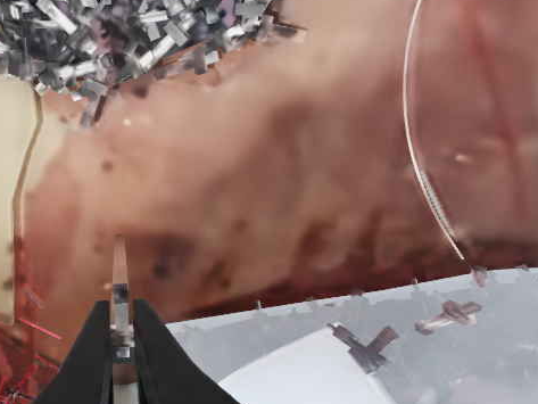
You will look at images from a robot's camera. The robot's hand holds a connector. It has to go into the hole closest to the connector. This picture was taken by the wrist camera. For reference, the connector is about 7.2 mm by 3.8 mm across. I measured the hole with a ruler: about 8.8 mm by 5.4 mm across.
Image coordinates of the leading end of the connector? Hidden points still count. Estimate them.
(123, 355)
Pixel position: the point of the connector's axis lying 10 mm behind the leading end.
(121, 322)
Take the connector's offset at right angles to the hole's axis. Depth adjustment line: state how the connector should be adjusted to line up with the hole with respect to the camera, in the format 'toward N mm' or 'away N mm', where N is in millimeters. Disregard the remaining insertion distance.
away 2 mm
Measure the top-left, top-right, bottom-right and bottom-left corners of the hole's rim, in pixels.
(103, 346), (138, 345), (139, 363), (103, 363)
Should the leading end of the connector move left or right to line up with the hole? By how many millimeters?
0 mm
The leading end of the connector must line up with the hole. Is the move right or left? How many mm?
0 mm
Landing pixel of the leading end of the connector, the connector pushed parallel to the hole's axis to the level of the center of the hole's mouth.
(123, 362)
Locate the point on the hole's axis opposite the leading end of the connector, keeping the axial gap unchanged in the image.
(120, 347)
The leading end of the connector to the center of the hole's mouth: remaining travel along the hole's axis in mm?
2 mm
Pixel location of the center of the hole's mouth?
(121, 354)
